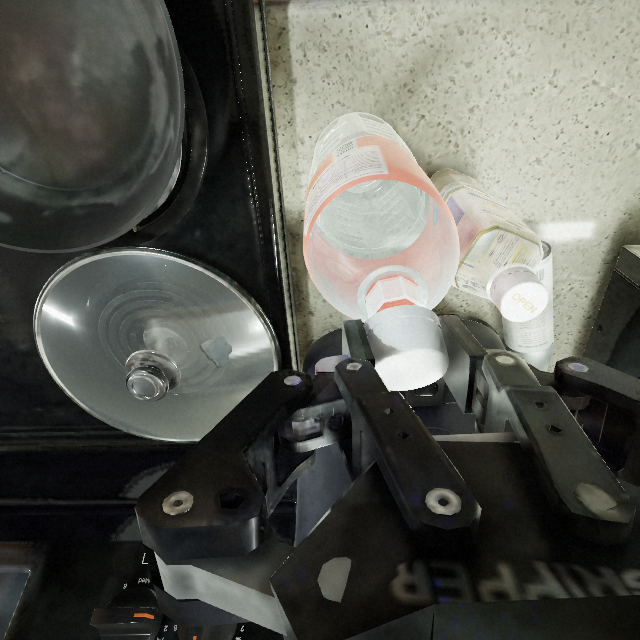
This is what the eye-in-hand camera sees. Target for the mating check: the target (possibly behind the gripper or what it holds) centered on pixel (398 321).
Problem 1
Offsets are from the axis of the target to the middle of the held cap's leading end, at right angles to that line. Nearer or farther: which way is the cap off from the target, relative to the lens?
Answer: Nearer

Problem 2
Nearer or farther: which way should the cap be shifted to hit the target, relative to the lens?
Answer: Farther

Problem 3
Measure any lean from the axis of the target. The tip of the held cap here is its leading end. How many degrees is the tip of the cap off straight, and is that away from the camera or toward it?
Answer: 21°, toward the camera

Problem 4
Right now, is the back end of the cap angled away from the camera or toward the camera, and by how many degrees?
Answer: Away from the camera, 21 degrees
